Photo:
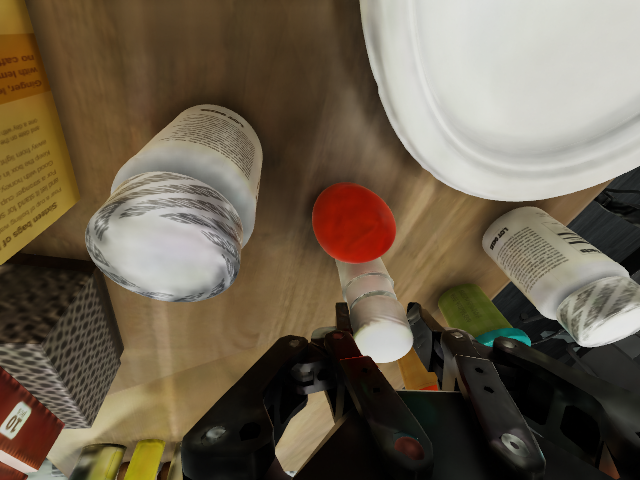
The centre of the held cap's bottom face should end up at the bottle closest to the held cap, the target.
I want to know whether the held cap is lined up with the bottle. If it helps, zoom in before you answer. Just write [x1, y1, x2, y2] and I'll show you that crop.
[310, 260, 420, 370]
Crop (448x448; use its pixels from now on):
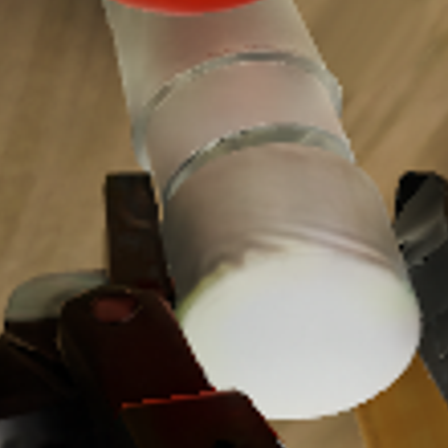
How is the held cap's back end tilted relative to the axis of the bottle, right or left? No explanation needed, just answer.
Left
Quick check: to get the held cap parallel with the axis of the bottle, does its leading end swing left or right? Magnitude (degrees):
Left, 3°
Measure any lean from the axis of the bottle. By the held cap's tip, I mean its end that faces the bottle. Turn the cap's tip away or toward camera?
toward
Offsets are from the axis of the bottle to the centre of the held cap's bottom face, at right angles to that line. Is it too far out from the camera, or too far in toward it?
Too far out from the camera, 1.6 mm.
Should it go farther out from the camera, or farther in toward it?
Farther in toward the camera, 1.6 mm.
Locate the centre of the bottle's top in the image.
[258, 190]
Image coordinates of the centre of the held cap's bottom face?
[271, 230]
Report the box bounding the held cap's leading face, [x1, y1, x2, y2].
[158, 142, 385, 309]
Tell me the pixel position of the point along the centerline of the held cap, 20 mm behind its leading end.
[298, 344]
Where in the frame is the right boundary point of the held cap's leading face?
[385, 203]
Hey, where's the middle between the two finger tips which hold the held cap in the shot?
[265, 227]
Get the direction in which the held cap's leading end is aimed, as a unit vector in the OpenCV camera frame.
[0.01, -0.49, 0.87]
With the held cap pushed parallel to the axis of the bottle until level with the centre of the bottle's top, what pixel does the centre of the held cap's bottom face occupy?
[260, 197]
